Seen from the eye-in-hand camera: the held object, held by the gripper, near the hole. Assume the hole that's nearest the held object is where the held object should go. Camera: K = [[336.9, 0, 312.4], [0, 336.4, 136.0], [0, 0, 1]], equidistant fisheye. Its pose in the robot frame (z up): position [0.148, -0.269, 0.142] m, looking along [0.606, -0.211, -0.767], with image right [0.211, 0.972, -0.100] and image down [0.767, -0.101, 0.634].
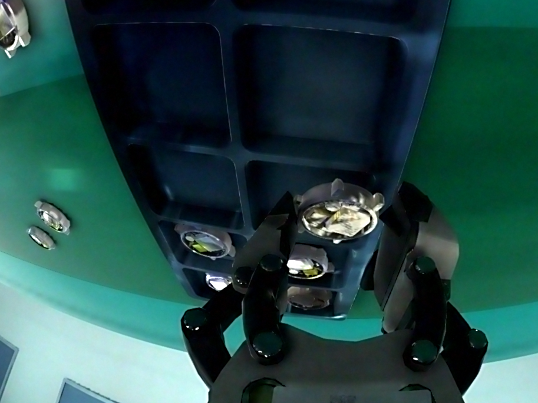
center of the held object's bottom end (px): [338, 204]
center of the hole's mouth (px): [307, 207]
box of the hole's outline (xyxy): [243, 159, 377, 244]
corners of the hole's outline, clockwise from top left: [243, 159], [377, 173], [357, 244], [253, 232]
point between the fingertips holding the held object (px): [337, 209]
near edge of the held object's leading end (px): [342, 180]
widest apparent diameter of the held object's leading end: 77 px
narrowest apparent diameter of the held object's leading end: 43 px
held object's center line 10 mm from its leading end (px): [337, 222]
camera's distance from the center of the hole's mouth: 17.9 cm
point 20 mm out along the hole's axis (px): [302, 239]
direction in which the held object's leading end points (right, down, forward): [0.08, -0.70, 0.71]
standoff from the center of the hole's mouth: 9.8 mm
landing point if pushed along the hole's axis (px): [339, 188]
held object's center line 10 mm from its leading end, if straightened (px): [337, 221]

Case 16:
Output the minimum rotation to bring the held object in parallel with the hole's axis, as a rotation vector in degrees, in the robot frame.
[0, -5, 0]

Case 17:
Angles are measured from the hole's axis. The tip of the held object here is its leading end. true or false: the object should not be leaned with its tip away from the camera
false

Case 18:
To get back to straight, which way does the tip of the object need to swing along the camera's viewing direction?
Away from the camera

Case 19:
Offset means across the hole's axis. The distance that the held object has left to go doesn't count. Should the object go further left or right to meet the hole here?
left

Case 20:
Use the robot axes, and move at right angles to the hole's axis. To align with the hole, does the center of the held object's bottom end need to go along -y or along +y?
-y

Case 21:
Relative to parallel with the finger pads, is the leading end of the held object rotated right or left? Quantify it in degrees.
0°

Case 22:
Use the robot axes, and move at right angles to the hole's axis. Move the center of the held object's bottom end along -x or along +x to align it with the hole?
+x

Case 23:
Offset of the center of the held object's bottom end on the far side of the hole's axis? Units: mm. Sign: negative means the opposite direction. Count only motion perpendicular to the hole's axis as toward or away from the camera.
-17.8

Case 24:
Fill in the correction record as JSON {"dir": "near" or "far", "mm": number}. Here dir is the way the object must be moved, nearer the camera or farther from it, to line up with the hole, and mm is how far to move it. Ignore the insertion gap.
{"dir": "far", "mm": 17.8}
